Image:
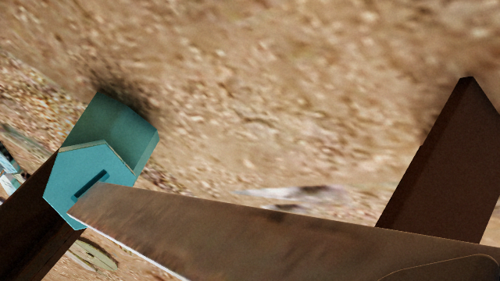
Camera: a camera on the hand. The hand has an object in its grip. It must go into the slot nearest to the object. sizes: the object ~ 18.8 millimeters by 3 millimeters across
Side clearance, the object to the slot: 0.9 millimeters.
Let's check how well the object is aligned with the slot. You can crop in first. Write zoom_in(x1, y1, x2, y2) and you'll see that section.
zoom_in(30, 140, 140, 250)
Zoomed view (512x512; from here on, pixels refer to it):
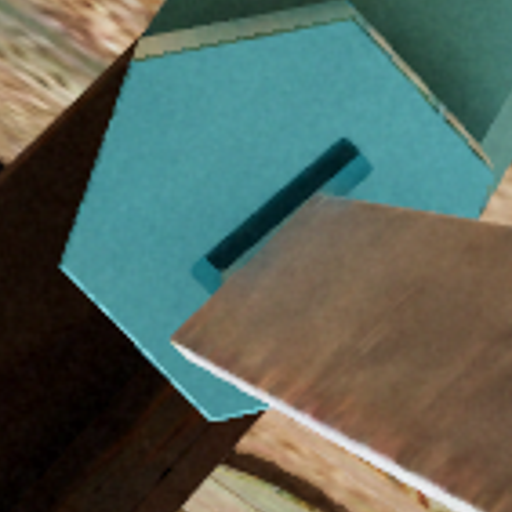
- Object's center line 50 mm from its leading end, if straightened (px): (258, 397)
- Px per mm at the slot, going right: 10.2
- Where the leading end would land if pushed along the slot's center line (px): (253, 224)
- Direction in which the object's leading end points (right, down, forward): [-0.43, 0.03, 0.90]
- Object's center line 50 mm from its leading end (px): (370, 314)
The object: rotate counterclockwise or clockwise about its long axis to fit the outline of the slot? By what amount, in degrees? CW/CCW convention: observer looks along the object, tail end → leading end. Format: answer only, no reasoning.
Clockwise, 2°
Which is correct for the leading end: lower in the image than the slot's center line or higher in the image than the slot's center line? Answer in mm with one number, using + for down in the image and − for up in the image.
0.4
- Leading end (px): (254, 275)
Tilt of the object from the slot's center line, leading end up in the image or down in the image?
Down
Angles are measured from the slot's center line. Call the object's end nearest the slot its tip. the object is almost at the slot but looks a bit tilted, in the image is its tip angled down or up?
its tip is angled down.
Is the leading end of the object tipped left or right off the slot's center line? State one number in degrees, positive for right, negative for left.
-10
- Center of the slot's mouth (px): (282, 219)
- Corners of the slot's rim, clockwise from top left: (186, 270), (344, 134), (376, 169), (219, 304)
